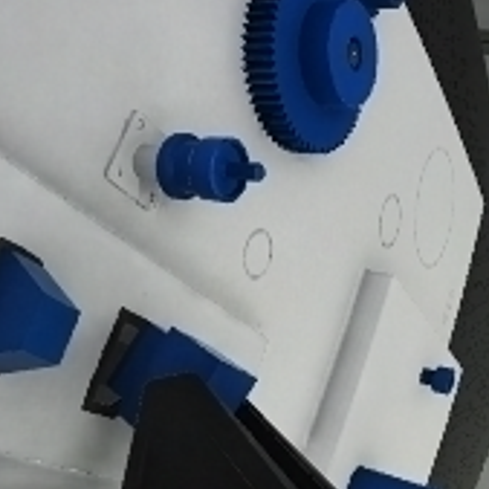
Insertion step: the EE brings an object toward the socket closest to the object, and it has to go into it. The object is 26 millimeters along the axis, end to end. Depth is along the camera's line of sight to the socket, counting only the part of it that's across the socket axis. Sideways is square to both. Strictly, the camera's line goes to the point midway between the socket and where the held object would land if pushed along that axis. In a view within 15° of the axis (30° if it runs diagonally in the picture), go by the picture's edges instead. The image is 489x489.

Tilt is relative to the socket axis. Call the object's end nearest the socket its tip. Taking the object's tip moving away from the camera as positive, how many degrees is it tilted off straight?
7.5°
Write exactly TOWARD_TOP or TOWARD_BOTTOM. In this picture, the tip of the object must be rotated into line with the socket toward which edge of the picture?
TOWARD_BOTTOM
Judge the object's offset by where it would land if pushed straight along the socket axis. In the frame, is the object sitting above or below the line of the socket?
Above
